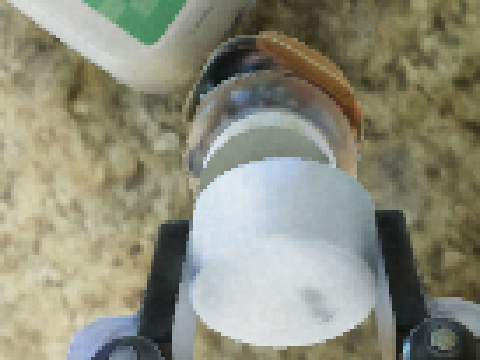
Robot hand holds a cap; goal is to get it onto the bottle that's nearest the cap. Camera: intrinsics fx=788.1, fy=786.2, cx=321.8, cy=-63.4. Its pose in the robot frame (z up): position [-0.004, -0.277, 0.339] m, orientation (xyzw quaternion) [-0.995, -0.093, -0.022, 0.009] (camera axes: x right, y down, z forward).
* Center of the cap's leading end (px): [285, 219]
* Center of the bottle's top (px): [268, 199]
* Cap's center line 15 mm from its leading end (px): [284, 279]
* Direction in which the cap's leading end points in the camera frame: [-0.04, -0.55, 0.83]
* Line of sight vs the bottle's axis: 18°
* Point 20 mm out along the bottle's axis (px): [266, 228]
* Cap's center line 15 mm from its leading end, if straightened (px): [284, 244]
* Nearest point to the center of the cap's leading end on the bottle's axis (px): [266, 219]
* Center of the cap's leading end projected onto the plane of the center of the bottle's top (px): [285, 198]
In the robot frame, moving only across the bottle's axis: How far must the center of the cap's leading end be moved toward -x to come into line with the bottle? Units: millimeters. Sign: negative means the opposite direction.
4.0
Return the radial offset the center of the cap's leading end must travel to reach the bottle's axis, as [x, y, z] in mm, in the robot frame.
[-4.0, -0.9, 0.0]
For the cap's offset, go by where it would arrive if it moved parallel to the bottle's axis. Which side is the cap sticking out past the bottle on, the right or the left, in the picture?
right
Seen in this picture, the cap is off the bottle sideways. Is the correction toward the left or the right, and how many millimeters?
Toward the left, 4.1 mm
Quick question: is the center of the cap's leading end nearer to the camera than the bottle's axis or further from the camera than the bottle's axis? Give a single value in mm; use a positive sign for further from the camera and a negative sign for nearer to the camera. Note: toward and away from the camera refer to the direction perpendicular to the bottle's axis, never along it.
-0.3
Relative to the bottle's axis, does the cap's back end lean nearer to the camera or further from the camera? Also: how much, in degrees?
Further, 34°
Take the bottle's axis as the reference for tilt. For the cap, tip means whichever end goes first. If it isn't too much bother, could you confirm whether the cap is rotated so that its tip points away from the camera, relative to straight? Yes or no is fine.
No
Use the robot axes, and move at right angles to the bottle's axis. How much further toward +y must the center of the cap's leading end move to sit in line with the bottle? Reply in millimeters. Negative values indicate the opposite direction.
-0.9
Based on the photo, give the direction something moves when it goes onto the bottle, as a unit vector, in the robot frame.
[0.00, 0.00, -1.00]
